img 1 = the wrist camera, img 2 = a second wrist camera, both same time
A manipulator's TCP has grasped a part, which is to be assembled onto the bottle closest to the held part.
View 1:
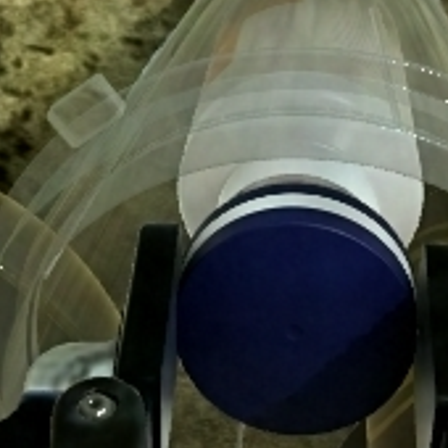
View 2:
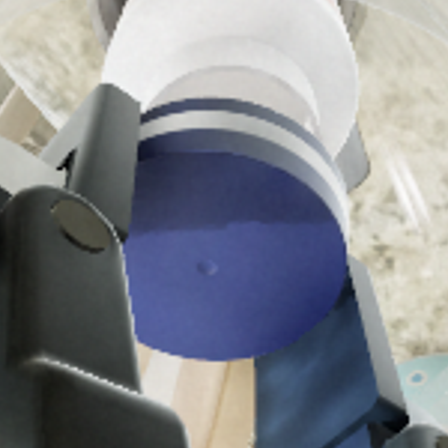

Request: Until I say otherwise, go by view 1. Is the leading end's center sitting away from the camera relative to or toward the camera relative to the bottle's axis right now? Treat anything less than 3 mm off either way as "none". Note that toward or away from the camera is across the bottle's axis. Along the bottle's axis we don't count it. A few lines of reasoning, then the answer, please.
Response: View 1: leading end at [296, 289], bottle at [295, 249]
View 2: leading end at [214, 211], bottle at [228, 150]
Let g be the gap along the axis, d the offset away from view 1's camera, and s the offset to the right in view 1
s ≈ 0.5 mm
In view 1 it looks 6.6 mm out along the axis: 0.53 g + 0.85 d = 6.6
In view 2 it looks 9.3 mm out along the axis: 0.5 g - 0.68 d - 0.53 s = 9.3
Solving: g = 16.1 mm, d = -2.3 mm
Answer: none
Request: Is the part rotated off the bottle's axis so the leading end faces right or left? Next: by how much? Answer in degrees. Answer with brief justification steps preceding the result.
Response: Leading end at [296, 289]
10 mm back along its center line: [294, 321]
If it were straight, that would be at [294, 324]
The difference has a component of 0.5 px right
At about 6.2 px/mm, that's 0.5 / 6.2 = 0.1 mm
Its rear end leans asin(0.1 / 10) = 1° that way, so its leading end points left
Answer: 1° left
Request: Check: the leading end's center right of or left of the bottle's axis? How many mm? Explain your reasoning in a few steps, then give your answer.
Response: Leading end at [296, 289], bottle at [295, 249]
Gap along the axis ≈ 16.1 mm
Pushed straight on, it lands at [298, 239]
Its miss has a component of 2.6 px right
Scale that way ≈ 5.42 px/mm
Offset = 2.6 / 5.42 = 0.5 mm
Answer: 0.5 mm right
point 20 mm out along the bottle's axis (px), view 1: [291, 313]
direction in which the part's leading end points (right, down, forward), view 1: [0.08, -0.29, 0.95]
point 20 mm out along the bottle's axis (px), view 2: [226, 218]
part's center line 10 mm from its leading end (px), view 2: [209, 252]
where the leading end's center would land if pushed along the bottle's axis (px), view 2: [218, 157]
